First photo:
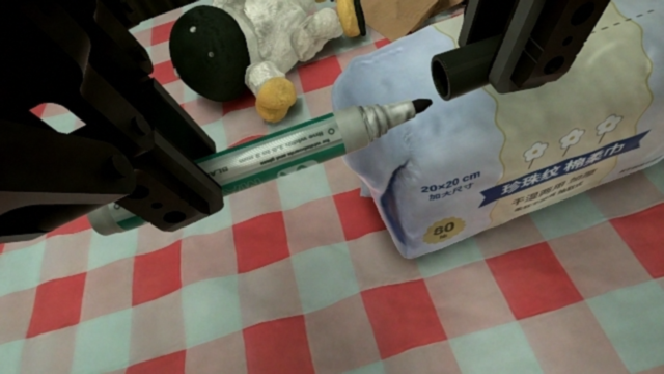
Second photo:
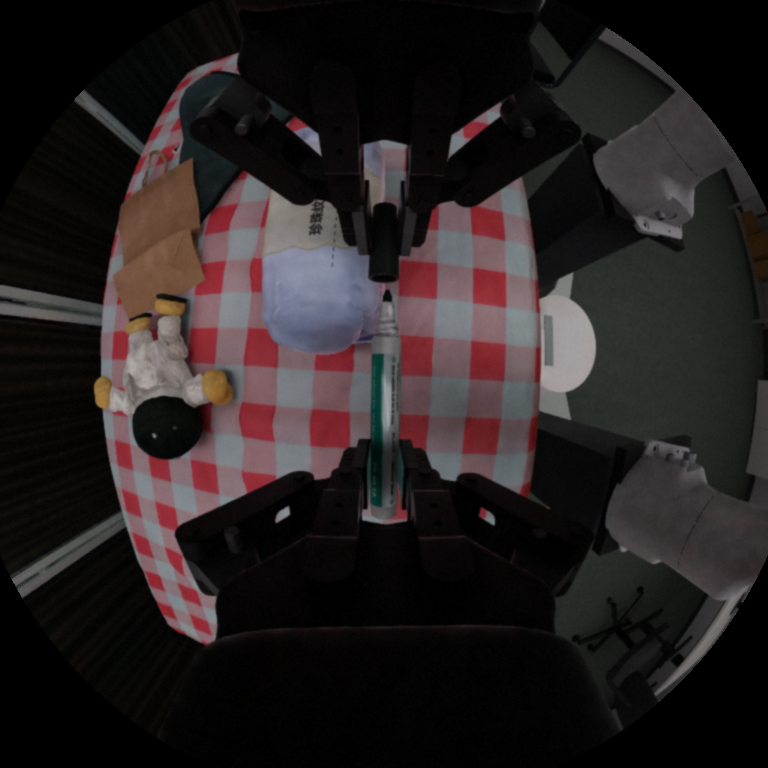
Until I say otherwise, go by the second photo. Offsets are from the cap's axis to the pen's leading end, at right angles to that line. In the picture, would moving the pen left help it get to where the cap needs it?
Yes
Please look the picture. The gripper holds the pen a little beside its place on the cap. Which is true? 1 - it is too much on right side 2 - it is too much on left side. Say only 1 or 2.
1
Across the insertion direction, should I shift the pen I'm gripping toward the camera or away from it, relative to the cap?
I should shift it toward the camera.
